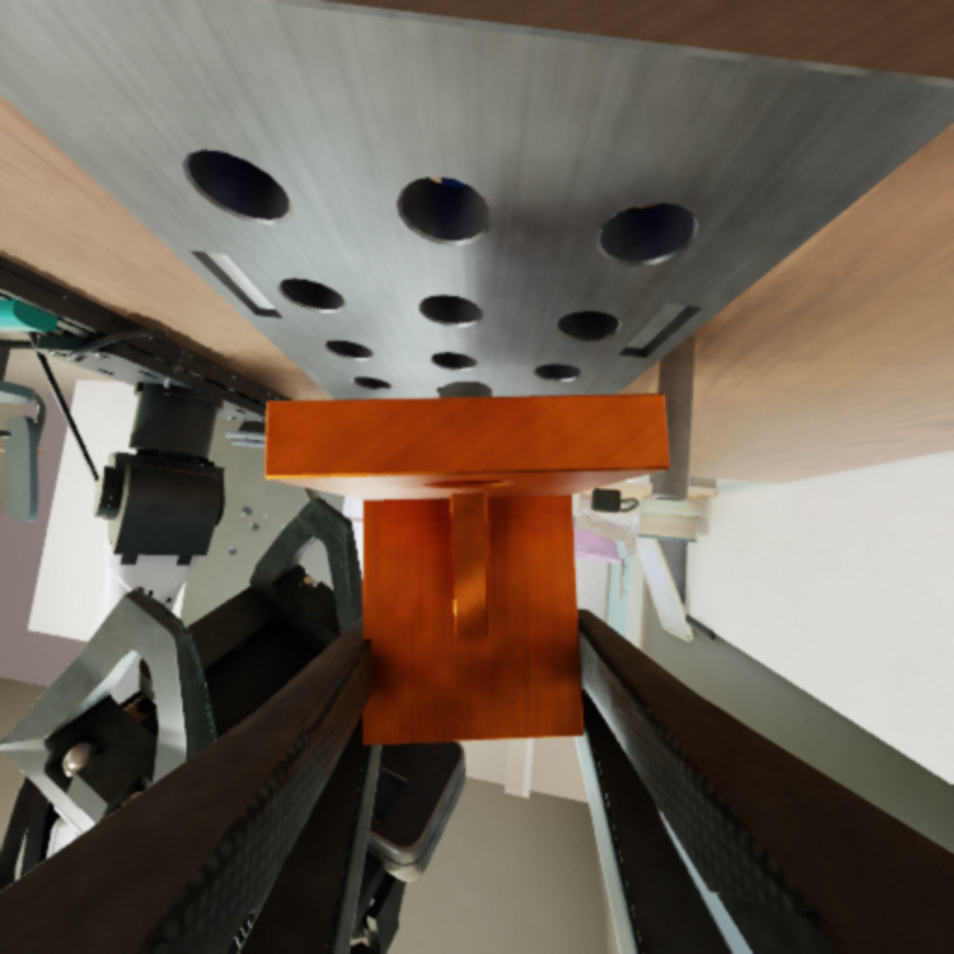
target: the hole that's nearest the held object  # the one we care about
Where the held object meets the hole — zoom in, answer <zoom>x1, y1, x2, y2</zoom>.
<zoom>260, 240, 680, 660</zoom>
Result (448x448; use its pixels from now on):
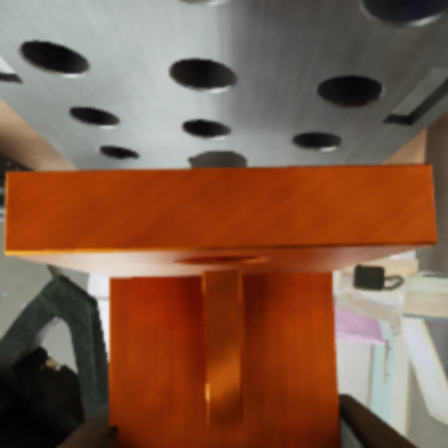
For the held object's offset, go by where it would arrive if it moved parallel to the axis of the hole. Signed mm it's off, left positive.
-4.0 mm
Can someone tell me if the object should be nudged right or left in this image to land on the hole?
It should be nudged left.
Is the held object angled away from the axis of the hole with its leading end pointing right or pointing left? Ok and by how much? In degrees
7° left
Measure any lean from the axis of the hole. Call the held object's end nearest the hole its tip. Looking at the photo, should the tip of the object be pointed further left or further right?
It should be pointed further right.
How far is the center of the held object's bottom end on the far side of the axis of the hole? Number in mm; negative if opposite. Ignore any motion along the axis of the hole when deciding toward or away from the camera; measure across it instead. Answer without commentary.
6.1
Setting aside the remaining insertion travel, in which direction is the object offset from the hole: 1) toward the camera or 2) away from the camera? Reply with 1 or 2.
2
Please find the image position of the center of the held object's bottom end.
[218, 158]
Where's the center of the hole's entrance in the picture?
[203, 76]
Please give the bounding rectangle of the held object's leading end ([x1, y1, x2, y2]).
[190, 149, 247, 167]
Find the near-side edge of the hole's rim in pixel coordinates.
[204, 60]
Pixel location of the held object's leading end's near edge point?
[220, 149]
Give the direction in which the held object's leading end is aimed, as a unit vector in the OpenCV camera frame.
[-0.03, -0.99, 0.10]
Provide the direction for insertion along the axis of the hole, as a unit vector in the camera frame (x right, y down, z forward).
[0.10, -0.99, 0.10]
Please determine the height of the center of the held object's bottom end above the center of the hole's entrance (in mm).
11.4
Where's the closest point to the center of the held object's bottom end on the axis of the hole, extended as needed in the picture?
[195, 144]
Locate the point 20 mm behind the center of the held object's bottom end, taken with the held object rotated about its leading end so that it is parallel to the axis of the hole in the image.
[206, 272]
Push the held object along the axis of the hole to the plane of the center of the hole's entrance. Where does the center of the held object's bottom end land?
[225, 96]
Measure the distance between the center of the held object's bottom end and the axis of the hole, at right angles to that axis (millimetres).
7.3
